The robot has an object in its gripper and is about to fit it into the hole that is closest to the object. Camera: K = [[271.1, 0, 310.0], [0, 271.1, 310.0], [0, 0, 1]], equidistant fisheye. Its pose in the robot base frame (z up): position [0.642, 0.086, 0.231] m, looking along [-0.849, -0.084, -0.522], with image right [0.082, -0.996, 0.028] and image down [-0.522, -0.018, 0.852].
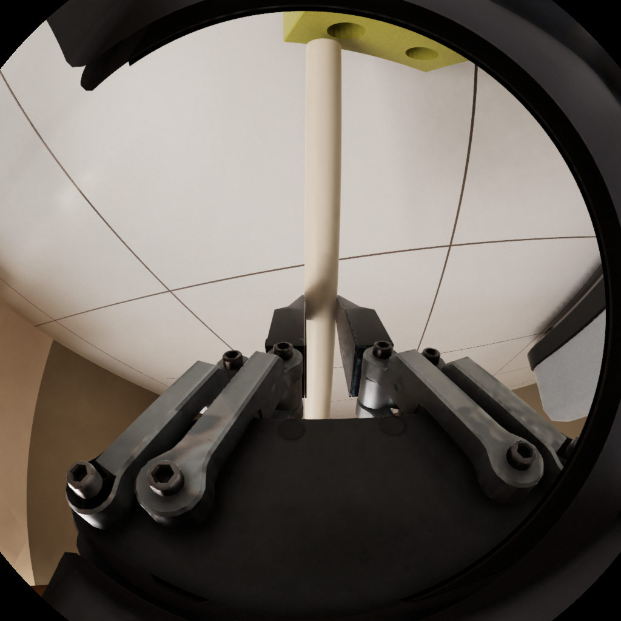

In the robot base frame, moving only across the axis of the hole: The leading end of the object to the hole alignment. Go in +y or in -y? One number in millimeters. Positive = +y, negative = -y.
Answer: -10.1

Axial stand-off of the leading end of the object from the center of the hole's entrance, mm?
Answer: 8.6 mm

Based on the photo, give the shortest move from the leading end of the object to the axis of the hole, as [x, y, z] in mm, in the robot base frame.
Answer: [2.2, -10.1, 2.3]

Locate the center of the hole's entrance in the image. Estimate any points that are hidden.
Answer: [346, 31]

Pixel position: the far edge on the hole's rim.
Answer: [345, 38]

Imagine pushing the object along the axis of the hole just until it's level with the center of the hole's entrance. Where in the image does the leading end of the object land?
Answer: [323, 32]

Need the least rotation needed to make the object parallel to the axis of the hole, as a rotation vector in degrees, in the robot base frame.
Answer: [1, -5, 2]

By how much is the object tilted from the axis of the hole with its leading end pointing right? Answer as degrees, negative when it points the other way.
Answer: +1

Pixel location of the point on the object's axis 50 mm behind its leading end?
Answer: [323, 140]

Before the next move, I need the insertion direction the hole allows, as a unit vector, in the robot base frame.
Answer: [0.87, 0.08, -0.50]

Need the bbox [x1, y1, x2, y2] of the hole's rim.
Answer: [326, 22, 365, 38]

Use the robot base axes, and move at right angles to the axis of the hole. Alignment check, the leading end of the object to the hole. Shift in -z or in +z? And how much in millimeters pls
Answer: +z, 2.3 mm

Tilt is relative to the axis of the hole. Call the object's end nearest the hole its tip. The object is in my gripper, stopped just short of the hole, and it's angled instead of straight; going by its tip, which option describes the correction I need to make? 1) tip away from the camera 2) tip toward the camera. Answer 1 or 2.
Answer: 2

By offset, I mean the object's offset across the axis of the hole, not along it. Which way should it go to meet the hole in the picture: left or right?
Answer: Right

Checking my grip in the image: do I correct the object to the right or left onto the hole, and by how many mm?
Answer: Right, 10.5 mm

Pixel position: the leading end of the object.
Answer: [323, 46]

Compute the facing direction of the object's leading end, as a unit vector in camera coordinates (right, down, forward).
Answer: [0.01, -0.92, -0.40]

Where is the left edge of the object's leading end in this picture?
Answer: [306, 47]
